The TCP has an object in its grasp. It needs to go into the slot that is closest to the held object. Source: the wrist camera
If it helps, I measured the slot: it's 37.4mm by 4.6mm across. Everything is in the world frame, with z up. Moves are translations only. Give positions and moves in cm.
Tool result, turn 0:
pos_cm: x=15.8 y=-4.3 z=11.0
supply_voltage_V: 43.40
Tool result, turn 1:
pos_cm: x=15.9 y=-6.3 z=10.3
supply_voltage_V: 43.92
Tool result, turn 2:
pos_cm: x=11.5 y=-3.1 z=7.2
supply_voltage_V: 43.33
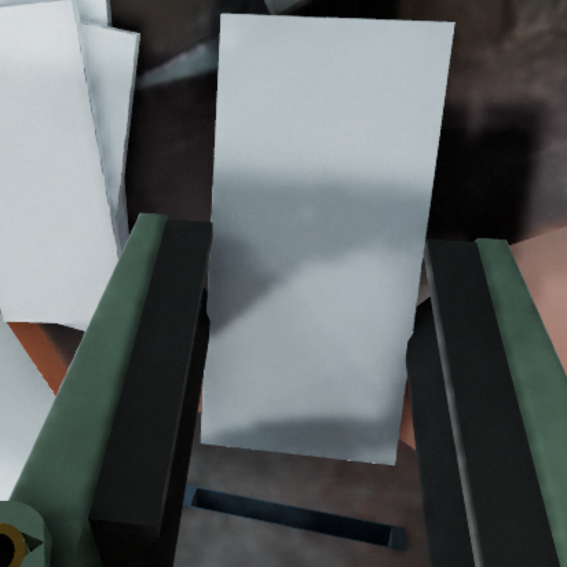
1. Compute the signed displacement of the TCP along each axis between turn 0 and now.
x=-4.3 y=1.2 z=-3.8
